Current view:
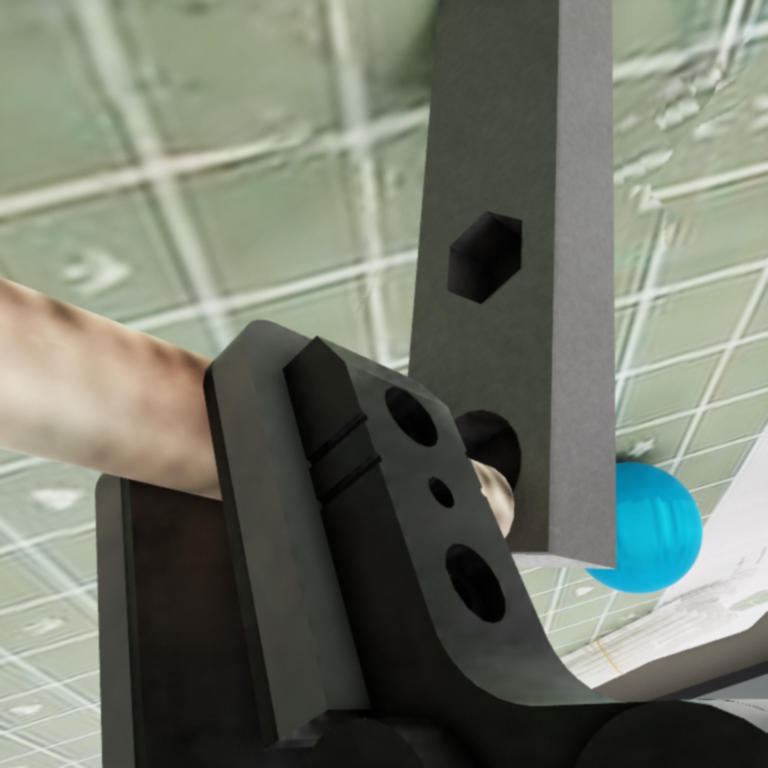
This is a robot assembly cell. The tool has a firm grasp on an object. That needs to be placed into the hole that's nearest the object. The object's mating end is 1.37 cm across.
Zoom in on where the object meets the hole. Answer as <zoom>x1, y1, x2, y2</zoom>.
<zoom>350, 290, 750, 690</zoom>
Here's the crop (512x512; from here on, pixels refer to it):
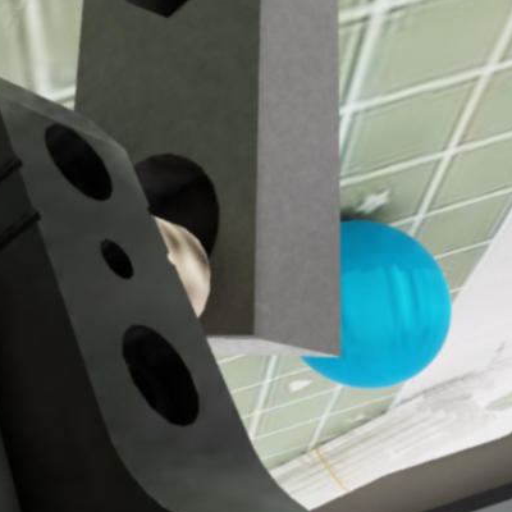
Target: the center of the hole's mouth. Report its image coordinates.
(156, 224)
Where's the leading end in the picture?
(163, 284)
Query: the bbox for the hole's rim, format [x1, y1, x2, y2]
[101, 153, 218, 297]
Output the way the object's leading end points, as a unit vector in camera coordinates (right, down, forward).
[0.68, 0.30, 0.67]
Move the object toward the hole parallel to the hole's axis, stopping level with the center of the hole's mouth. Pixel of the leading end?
(194, 292)
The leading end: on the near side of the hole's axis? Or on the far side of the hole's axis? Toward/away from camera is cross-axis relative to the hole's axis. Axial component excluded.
Near side
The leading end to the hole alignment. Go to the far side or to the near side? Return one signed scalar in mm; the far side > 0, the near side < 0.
+8.3
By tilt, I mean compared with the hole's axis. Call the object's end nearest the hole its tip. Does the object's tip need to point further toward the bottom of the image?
No
